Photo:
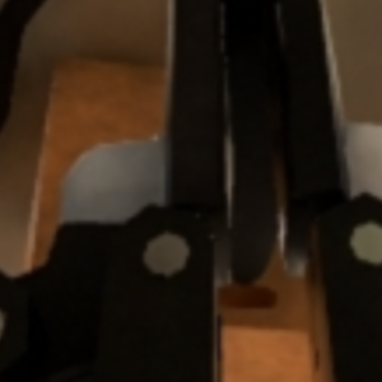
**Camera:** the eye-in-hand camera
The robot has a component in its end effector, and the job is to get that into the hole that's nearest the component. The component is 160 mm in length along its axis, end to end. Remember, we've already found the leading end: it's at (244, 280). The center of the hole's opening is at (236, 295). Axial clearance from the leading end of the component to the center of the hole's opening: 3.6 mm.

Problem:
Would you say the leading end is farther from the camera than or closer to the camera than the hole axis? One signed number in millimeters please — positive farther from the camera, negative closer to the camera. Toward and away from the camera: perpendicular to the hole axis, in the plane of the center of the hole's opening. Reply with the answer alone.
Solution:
0.8
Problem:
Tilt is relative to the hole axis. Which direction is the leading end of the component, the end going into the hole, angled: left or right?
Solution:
right
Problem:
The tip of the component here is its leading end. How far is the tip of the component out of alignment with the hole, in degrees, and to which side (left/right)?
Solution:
12 degrees, right
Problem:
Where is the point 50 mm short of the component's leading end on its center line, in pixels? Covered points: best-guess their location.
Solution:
(243, 71)
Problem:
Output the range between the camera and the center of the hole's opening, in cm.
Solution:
20.0 cm
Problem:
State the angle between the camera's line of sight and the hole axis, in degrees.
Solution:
37°
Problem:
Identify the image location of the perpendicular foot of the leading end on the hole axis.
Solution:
(240, 282)
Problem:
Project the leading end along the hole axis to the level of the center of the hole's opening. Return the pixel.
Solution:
(239, 292)
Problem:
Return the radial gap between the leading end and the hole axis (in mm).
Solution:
0.9 mm
